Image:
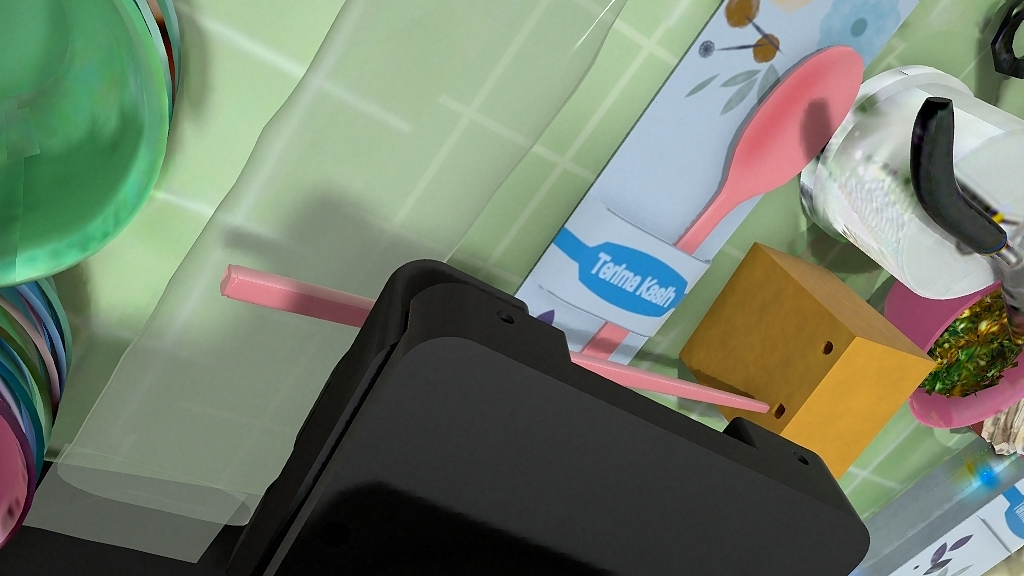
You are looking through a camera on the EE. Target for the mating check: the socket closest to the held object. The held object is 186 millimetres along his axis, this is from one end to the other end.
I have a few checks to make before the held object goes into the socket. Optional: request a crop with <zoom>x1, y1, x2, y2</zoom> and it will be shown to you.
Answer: <zoom>700, 350, 810, 460</zoom>
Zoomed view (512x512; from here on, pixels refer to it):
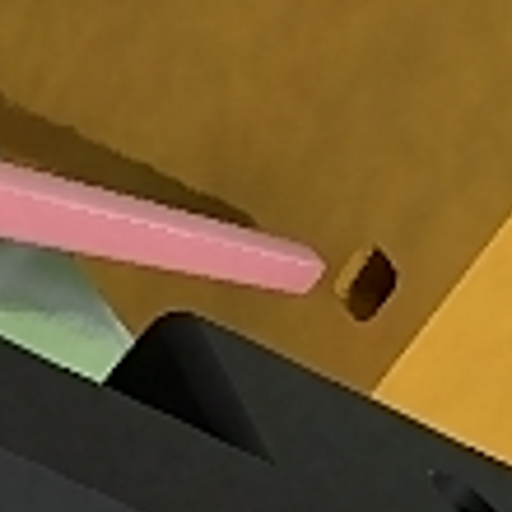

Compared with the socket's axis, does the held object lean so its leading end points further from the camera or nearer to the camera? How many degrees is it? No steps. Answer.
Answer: 8° further

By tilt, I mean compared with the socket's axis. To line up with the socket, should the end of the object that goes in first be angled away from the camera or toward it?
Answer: toward

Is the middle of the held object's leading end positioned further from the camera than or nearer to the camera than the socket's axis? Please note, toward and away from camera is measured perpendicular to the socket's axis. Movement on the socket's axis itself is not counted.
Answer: Further

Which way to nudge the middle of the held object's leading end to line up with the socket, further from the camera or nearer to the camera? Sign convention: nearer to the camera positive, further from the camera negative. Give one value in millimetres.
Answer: +3.5

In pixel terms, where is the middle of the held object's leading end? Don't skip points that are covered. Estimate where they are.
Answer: [302, 269]

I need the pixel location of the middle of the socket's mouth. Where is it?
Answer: [365, 282]

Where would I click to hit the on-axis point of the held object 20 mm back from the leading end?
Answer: [132, 228]

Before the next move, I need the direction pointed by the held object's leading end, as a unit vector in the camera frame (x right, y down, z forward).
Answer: [0.79, 0.23, 0.57]

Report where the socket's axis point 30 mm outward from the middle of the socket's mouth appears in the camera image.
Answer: [65, 207]

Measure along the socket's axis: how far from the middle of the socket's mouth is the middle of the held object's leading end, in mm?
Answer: 2.9 mm

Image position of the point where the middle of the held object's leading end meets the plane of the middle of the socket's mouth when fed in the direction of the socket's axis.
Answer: [329, 276]

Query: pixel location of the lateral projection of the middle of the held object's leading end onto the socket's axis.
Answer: [338, 275]
